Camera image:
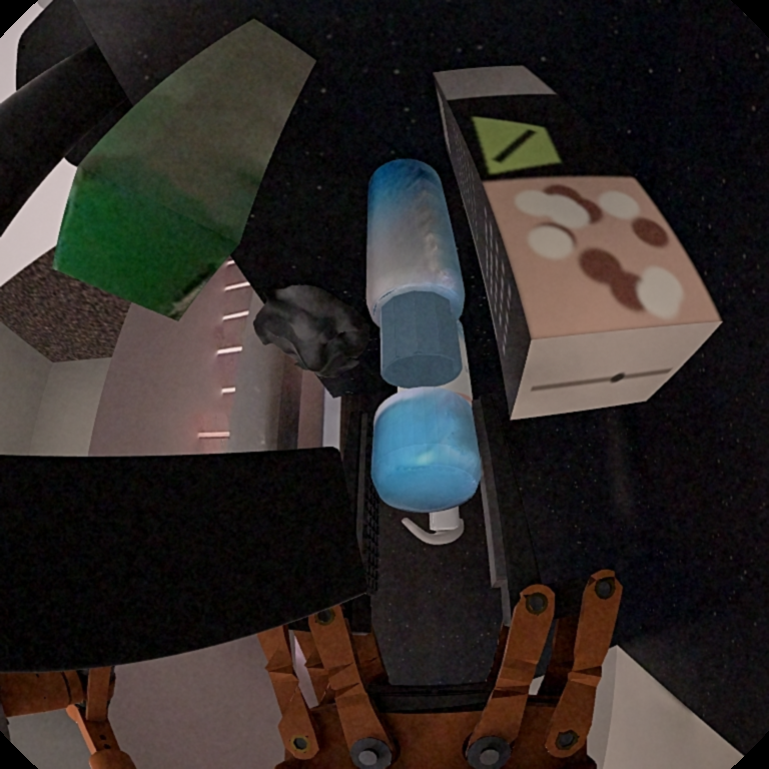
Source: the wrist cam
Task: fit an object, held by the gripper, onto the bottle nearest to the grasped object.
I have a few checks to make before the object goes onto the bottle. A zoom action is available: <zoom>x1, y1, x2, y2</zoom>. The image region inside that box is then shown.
<zoom>280, 330, 530, 580</zoom>
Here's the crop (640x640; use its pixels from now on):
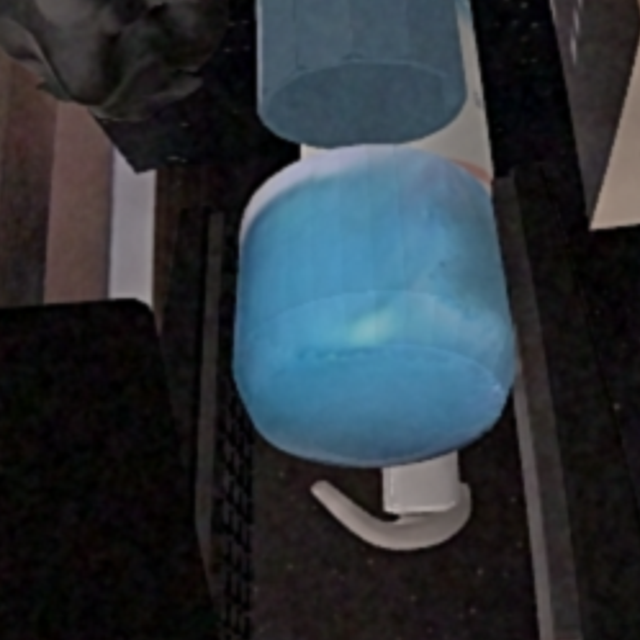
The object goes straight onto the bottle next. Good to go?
No. Tilt the object's tail end 22.1° away from the viewer, pivoting on its leading end. Move the object 2.5 mm toward the viewer. Then slide it straight on.
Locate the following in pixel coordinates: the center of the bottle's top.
(362, 109)
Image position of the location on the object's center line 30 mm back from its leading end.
(377, 412)
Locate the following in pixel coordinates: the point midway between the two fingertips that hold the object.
(368, 232)
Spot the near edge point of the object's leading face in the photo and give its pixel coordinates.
(363, 144)
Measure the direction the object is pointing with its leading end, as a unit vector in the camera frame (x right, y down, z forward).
[0.03, -0.69, 0.72]
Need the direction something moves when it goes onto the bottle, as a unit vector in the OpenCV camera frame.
[-0.02, -0.91, 0.41]
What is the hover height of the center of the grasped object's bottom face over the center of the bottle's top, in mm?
20.2 mm
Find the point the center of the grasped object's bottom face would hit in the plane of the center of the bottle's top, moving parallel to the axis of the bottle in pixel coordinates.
(361, 116)
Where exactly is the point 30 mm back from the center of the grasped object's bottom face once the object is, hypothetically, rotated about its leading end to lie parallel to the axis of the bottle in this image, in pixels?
(380, 437)
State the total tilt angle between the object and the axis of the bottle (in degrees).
22.1°
